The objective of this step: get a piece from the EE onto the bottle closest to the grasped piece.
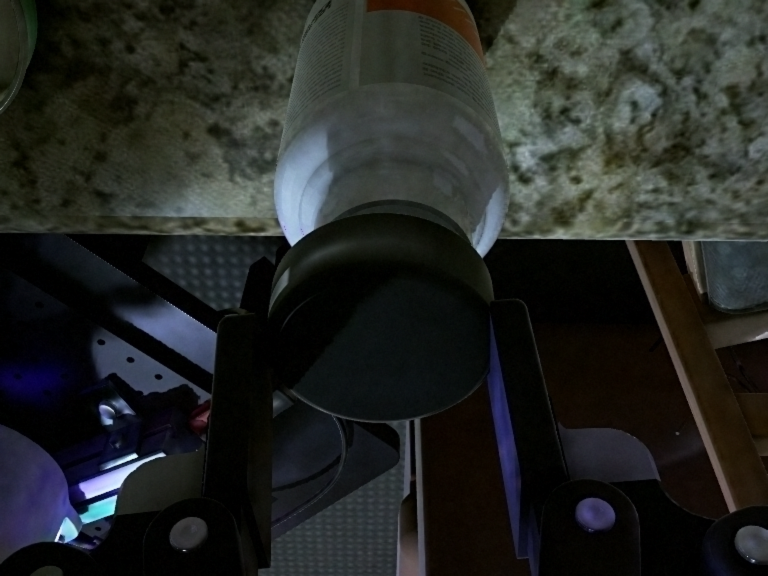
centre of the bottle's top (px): (392, 269)
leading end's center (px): (382, 297)
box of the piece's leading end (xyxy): [271, 210, 491, 370]
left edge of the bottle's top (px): (309, 269)
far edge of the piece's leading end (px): (382, 370)
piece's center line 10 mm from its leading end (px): (382, 337)
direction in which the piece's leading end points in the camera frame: [-0.01, -0.69, 0.73]
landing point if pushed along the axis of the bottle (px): (382, 269)
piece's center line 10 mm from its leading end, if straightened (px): (381, 334)
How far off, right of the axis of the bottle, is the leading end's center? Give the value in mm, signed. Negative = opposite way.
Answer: -2
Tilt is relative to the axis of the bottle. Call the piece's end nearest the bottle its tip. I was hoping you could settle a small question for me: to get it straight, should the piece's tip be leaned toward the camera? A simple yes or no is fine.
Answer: No
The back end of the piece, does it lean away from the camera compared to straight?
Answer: Yes
